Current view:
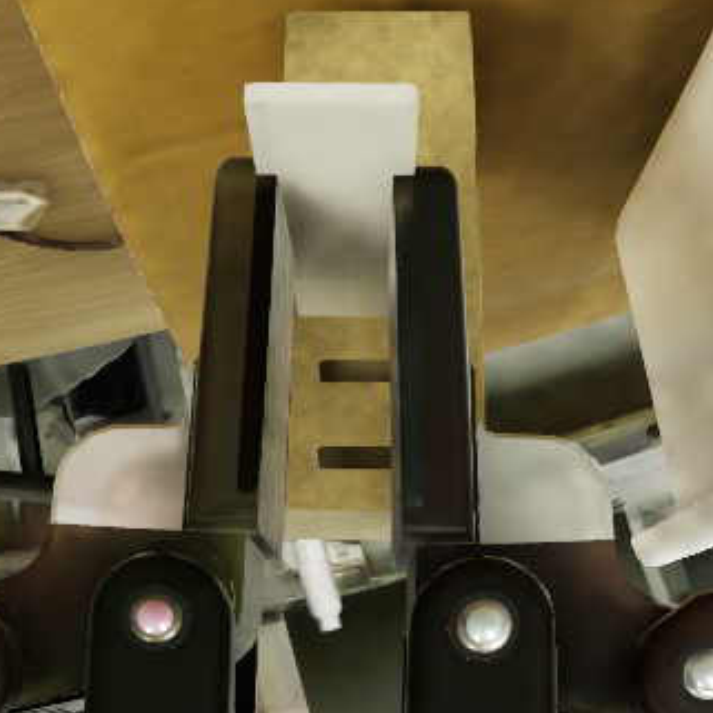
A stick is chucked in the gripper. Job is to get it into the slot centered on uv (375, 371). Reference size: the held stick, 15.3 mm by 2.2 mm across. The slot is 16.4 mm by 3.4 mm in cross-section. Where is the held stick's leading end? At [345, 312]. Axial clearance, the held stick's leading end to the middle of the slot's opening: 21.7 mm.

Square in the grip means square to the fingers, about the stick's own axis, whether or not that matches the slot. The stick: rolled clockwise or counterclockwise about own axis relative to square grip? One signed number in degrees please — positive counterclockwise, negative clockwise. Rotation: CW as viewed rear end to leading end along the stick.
0
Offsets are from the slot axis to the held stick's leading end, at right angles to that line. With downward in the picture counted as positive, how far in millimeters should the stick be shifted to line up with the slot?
+3 mm
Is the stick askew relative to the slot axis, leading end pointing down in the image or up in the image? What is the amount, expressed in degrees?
Down, 3°
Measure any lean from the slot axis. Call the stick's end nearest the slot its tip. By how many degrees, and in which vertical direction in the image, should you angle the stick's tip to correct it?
3° up
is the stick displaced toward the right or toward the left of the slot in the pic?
toward the left
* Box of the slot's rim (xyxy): [317, 359, 432, 382]
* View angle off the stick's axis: 20°
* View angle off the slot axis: 14°
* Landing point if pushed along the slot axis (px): [347, 354]
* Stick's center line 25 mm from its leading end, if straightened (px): [342, 245]
